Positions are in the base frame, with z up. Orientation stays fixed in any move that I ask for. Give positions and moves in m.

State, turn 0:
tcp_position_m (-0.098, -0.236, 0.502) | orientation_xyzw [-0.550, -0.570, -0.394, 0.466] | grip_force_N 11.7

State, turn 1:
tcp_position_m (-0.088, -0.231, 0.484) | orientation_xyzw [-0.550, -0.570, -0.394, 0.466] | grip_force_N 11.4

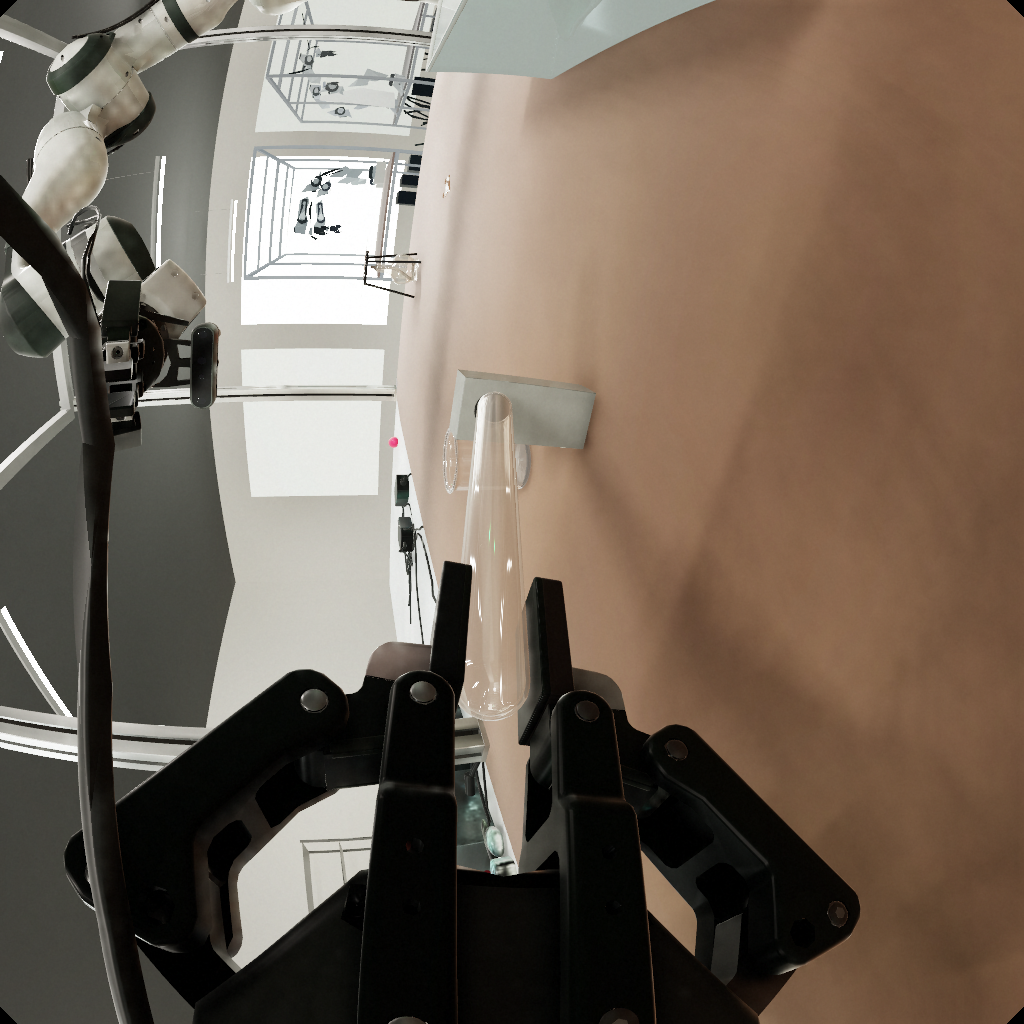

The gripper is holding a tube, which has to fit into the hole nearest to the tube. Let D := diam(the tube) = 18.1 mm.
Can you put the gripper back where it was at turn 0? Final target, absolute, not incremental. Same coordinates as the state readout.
(-0.098, -0.236, 0.502)
